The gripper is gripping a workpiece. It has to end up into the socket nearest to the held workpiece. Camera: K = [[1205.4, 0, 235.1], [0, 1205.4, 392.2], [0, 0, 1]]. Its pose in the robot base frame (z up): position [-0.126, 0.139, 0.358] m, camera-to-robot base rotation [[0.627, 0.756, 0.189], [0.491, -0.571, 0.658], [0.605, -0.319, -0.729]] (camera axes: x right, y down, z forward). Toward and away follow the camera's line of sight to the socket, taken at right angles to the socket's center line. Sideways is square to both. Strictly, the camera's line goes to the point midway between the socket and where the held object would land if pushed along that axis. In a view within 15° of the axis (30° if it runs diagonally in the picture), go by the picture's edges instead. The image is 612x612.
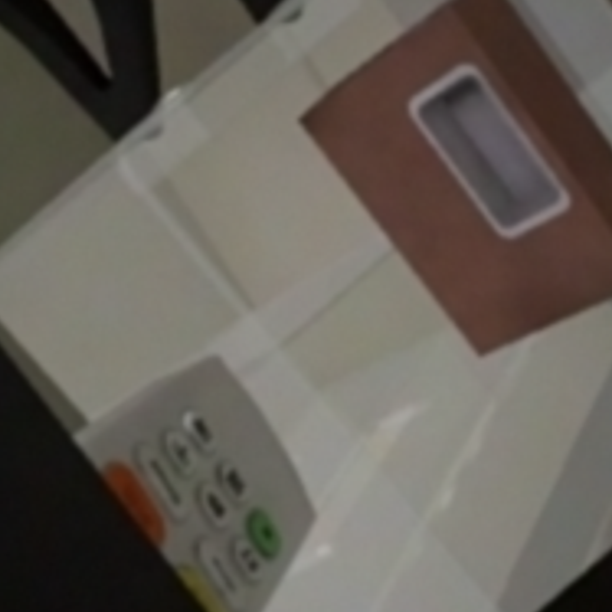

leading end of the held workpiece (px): (241,443)
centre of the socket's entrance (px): (488,154)
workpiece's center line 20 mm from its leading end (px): (192,497)
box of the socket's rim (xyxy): [412, 70, 565, 232]
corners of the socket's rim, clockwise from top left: (412,110), (471,70), (565,199), (503,232)
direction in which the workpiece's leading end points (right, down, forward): [0.45, -0.46, 0.77]
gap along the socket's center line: 130 mm
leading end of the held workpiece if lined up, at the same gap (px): (251,450)
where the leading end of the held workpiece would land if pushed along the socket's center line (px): (481,149)

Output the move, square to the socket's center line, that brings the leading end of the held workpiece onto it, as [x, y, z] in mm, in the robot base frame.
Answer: [2.2, 0.0, 0.8]

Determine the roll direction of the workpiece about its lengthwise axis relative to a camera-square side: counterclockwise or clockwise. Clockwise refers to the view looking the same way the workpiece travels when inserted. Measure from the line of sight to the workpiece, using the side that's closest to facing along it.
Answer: clockwise

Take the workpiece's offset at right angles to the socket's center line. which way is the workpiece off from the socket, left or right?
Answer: left

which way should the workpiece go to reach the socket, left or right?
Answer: right

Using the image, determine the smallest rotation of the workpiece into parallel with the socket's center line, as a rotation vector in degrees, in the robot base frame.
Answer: [8, 0, 5]

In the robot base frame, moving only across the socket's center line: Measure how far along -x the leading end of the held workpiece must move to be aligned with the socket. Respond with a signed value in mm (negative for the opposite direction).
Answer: -2

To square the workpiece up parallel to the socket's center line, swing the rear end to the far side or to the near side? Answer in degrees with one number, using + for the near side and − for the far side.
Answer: -9

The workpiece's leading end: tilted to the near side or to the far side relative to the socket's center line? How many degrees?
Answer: far side, 9°

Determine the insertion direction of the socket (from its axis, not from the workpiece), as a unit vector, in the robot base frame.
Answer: [0.00, 1.00, 0.00]

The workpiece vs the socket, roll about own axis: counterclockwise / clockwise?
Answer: clockwise

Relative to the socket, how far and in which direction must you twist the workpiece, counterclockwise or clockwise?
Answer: Twist it 6° counterclockwise.
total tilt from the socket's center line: 9°
